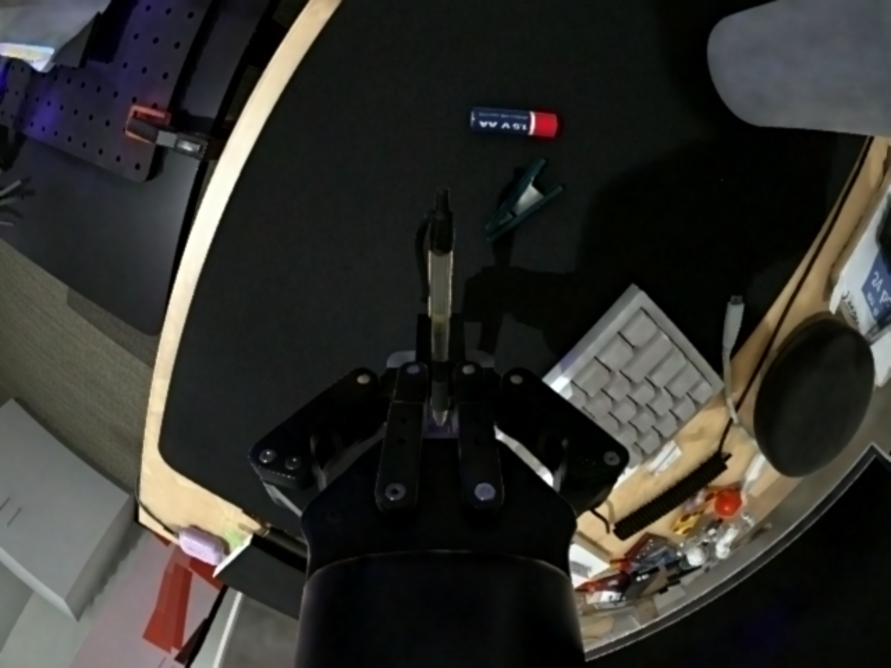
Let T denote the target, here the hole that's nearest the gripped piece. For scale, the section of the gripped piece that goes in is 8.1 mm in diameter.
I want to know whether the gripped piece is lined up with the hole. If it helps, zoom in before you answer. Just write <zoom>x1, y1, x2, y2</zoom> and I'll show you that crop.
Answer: <zoom>350, 340, 490, 480</zoom>
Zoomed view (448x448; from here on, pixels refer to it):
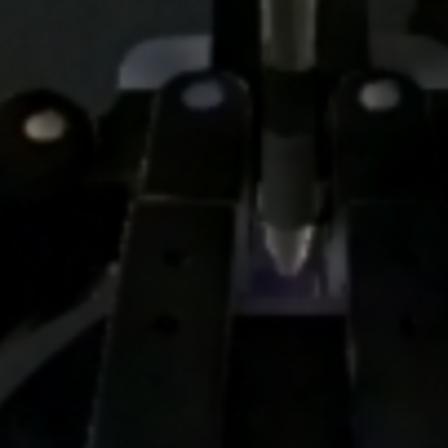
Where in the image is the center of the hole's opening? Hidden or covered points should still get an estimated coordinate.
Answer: (270, 283)
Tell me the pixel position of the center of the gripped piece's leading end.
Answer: (288, 268)
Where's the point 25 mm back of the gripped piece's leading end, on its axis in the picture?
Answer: (287, 180)
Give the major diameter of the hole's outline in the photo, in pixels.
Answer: 54
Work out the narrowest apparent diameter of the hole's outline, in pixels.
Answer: 33
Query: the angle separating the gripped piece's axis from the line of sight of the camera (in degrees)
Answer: 39
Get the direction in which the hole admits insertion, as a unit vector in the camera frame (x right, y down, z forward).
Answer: [-0.02, 0.91, 0.42]
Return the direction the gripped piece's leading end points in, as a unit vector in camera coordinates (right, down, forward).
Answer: [-0.01, 0.79, 0.62]
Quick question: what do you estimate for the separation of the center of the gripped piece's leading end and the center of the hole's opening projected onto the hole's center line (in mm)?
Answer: 1
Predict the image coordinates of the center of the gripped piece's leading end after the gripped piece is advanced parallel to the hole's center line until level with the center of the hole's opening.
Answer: (288, 274)
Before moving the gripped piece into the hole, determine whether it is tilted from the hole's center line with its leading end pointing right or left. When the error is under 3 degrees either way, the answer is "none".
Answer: none
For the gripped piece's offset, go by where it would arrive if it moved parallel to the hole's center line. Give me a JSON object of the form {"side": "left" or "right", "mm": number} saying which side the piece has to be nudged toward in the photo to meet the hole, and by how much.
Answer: {"side": "left", "mm": 3}
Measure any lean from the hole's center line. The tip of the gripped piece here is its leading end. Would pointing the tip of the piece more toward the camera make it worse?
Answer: No
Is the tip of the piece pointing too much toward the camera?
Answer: No
